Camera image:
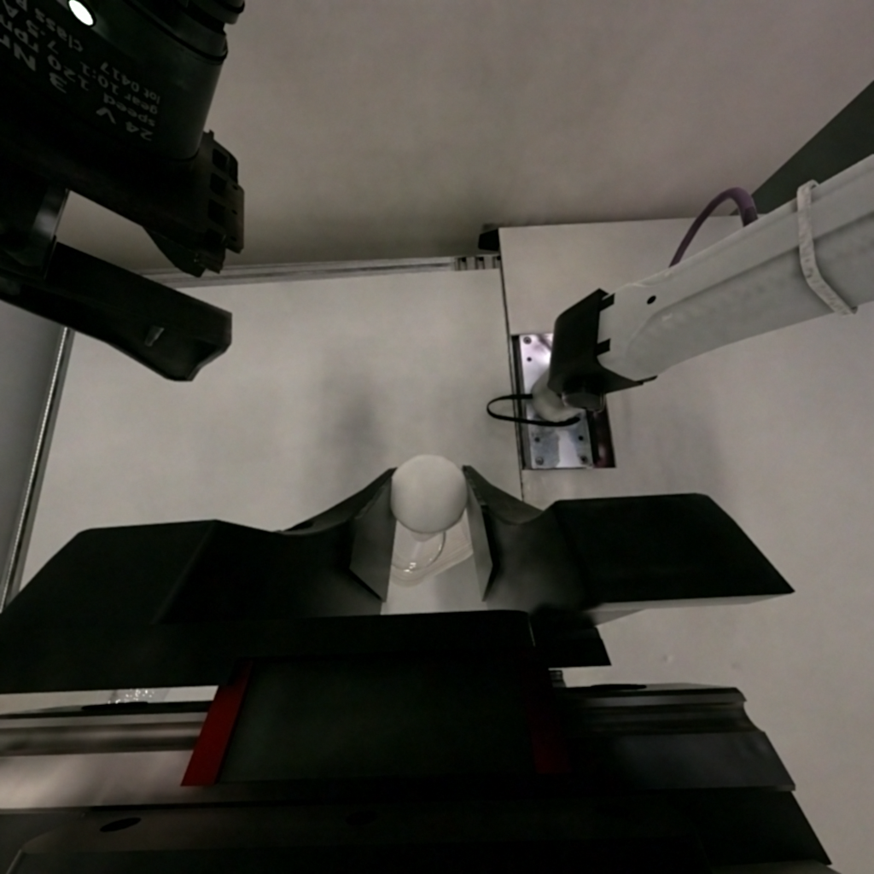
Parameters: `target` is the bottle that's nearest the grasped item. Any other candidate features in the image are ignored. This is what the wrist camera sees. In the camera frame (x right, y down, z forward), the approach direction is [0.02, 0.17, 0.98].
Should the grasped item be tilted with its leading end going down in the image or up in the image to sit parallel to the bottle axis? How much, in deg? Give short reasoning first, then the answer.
Leading end at (429, 495)
10 mm back along its center line: (428, 491)
If it were straight, that would be at (428, 496)
The difference has a component of 4.8 px up in the image
At about 2.1 px/mm, that's 4.8 / 2.1 = 2.3 mm
Its rear end leans asin(2.3 / 10) = 13° that way, so its leading end points down in the image
So: 13 degrees up

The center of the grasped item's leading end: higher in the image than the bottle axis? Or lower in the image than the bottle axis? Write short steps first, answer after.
Leading end at (429, 495), bottle at (408, 538)
Gap along the axis ≈ 8.0 mm
Pushed straight on, it lands at (430, 494)
Its miss has a component of 43.8 px up in the image
Scale that way ≈ 1.9 px/mm
Offset = 43.8 / 1.9 = 23.1 mm
So: higher
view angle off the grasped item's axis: 11 degrees
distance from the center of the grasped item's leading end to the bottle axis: 25.9 mm
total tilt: 13 degrees
